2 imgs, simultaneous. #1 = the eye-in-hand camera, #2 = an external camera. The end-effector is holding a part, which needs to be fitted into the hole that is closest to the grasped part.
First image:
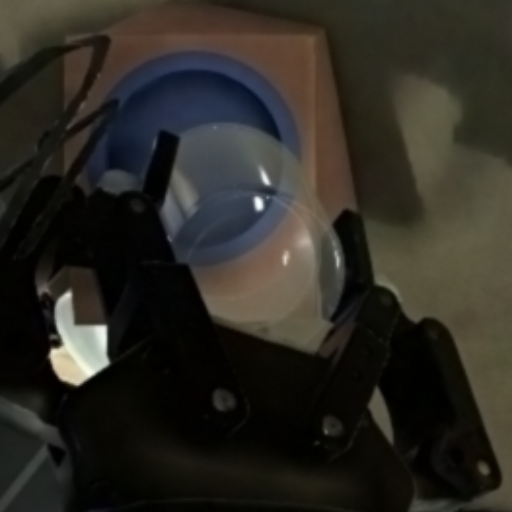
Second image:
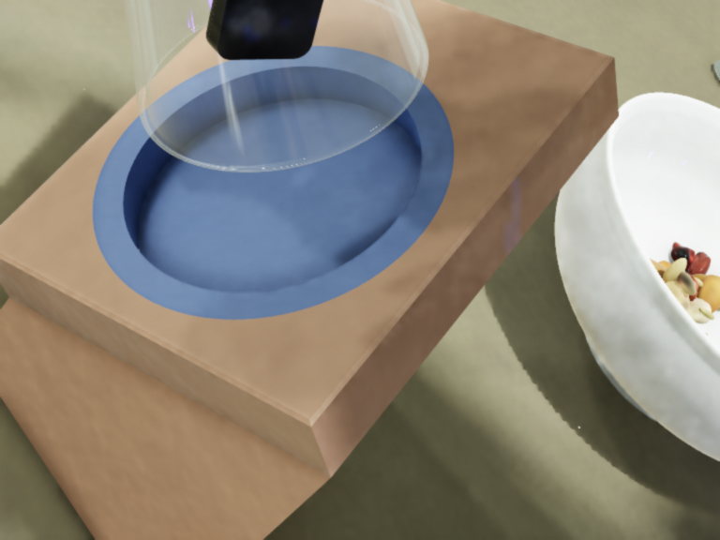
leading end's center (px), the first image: x=223, y=214
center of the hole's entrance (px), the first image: x=193, y=159
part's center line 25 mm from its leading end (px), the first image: x=231, y=229
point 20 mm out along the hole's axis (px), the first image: x=194, y=160
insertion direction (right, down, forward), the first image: [-0.16, -0.06, 0.99]
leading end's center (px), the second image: x=282, y=76
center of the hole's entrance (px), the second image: x=270, y=172
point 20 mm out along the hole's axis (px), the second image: x=250, y=115
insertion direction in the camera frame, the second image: [0.19, 0.63, 0.75]
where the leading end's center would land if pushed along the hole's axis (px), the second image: x=290, y=99
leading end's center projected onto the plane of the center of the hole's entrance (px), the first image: x=222, y=212
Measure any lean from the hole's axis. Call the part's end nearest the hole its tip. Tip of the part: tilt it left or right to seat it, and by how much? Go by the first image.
Right by 3°
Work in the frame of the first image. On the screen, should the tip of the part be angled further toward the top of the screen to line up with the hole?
No
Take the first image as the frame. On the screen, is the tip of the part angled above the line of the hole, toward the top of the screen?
Yes
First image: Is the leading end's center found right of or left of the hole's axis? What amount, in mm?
right, 12.0 mm
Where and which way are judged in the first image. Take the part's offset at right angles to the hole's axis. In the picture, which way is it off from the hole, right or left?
right
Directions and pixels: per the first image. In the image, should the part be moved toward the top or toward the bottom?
Top
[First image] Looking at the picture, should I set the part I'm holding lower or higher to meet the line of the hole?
higher
